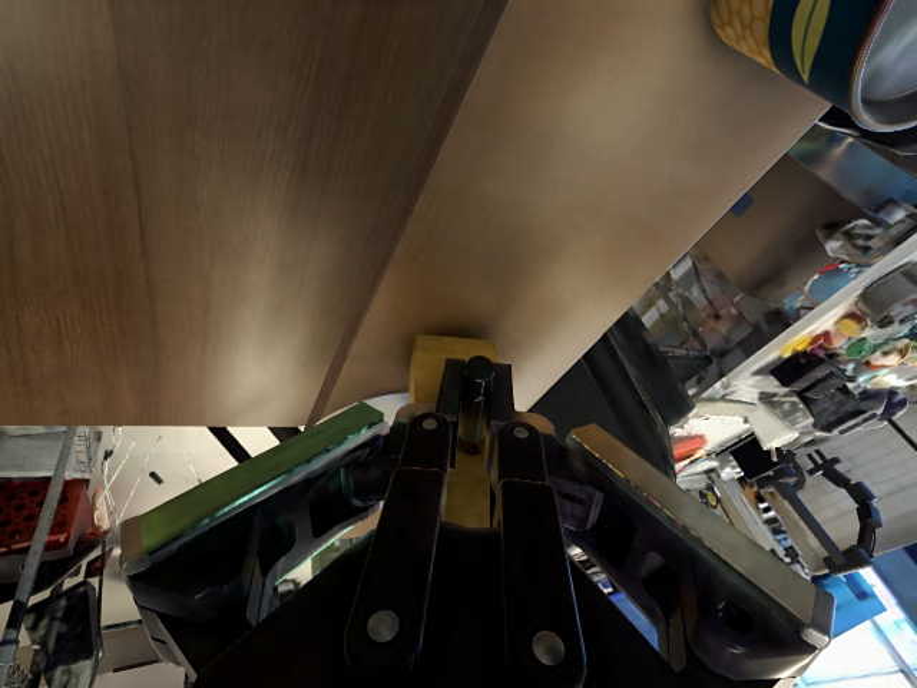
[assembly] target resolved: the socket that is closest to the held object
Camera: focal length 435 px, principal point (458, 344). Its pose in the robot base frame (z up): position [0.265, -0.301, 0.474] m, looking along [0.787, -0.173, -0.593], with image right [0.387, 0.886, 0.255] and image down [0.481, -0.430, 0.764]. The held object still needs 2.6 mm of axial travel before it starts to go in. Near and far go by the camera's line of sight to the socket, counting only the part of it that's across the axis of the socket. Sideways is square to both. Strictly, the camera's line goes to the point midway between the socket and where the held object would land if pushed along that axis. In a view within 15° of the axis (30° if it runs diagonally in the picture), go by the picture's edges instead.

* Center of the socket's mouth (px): (470, 438)
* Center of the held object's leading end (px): (472, 429)
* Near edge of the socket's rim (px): (464, 453)
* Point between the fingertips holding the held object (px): (475, 382)
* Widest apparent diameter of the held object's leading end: 28 px
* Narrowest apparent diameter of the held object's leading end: 27 px
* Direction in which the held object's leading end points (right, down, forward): [-0.02, 0.53, 0.85]
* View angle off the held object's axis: 21°
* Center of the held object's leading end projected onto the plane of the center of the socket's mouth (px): (470, 432)
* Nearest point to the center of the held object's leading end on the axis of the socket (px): (472, 435)
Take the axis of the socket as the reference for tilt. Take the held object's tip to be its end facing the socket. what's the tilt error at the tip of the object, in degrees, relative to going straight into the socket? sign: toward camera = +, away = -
-11°
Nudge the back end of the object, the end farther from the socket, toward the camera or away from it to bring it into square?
Away from it
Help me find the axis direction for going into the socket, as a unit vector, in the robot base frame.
[0.83, -0.56, 0.00]
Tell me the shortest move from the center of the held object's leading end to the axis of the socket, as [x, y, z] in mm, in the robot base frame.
[-0.5, -0.7, 2.7]
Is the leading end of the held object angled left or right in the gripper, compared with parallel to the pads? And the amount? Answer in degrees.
Right, 1°
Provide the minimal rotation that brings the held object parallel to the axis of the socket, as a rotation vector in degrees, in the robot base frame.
[-3, -5, -11]
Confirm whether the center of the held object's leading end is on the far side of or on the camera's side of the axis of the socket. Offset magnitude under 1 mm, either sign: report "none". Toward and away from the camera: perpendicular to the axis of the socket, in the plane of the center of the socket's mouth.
Far side
